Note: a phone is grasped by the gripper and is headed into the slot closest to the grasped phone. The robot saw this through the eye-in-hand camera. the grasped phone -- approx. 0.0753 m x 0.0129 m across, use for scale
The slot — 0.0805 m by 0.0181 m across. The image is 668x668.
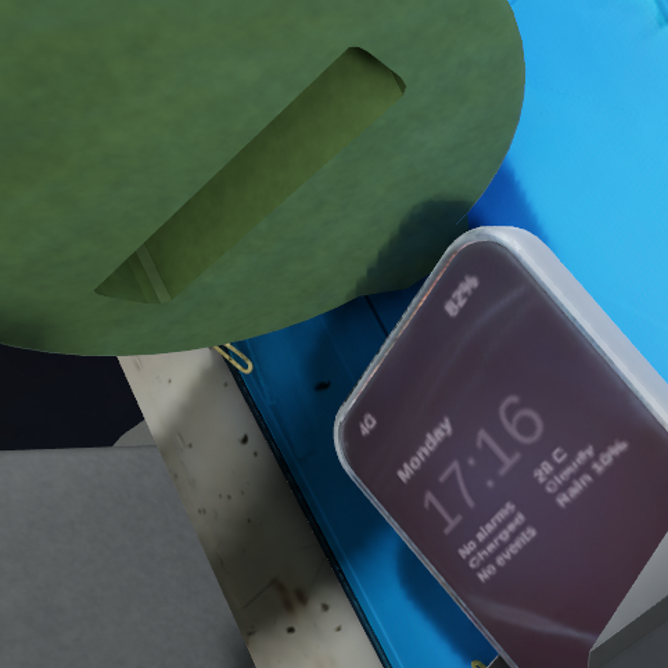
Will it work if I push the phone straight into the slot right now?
Not yet. Tilt the phone's rear end 14° left, pivoting on its leading end. Turn it 13° clockwise, as seen from its rear end. Shift the phone 17.5 mm left and 13.3 mm toward the camera. Then push it straight in.
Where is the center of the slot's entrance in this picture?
(244, 194)
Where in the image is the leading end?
(403, 330)
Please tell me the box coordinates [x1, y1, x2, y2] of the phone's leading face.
[325, 224, 492, 422]
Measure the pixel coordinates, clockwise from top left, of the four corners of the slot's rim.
(90, 293), (354, 41), (413, 86), (164, 306)
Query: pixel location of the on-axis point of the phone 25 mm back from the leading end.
(474, 413)
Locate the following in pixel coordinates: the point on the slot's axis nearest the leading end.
(316, 340)
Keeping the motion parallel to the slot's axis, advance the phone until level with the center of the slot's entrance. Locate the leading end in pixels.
(337, 199)
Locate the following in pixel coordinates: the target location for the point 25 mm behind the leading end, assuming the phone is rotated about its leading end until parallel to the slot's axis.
(452, 428)
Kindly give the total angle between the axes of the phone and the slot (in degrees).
14
